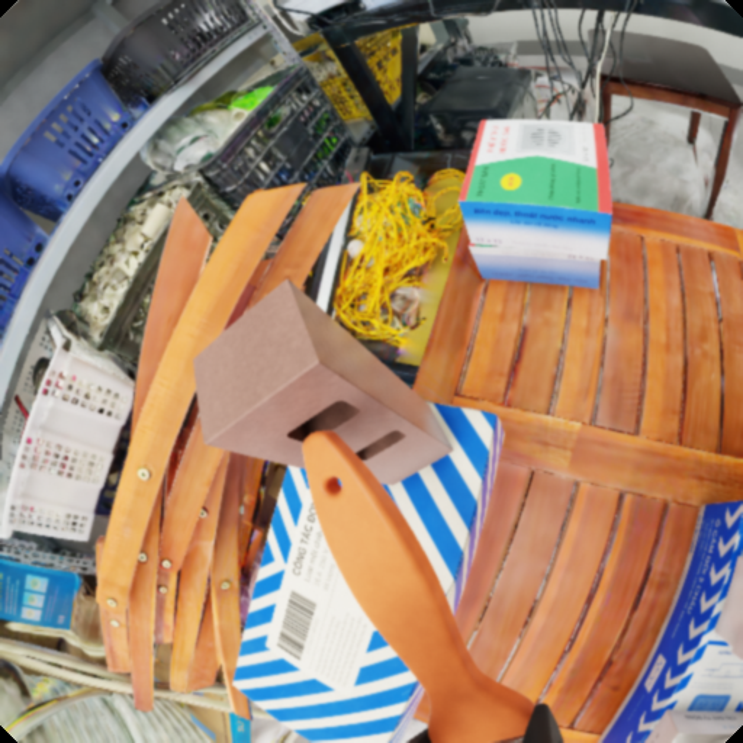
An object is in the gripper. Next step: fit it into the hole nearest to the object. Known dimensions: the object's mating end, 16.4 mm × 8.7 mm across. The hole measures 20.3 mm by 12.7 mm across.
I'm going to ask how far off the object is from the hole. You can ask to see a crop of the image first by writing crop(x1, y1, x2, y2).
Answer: crop(210, 350, 490, 630)
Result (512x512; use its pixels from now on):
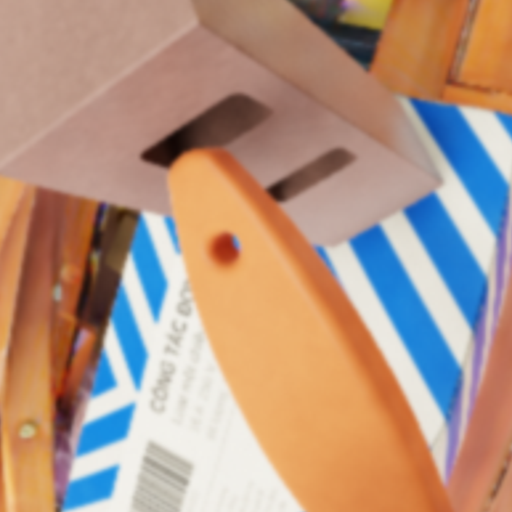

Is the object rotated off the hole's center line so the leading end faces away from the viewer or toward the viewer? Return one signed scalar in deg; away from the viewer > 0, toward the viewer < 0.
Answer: -14

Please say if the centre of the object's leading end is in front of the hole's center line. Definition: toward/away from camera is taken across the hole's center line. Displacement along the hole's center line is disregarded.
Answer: yes

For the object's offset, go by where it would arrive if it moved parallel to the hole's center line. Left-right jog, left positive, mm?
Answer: -3.1 mm

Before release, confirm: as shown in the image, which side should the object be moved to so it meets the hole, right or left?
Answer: Right

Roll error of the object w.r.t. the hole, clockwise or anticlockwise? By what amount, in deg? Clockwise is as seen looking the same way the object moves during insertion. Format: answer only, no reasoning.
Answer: 4 degrees anticlockwise
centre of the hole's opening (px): (206, 135)
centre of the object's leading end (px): (192, 152)
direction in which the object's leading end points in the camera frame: [-0.46, -0.84, 0.29]
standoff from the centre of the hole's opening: 2.7 mm
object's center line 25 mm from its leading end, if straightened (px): (250, 304)
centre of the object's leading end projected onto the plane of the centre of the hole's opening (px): (187, 137)
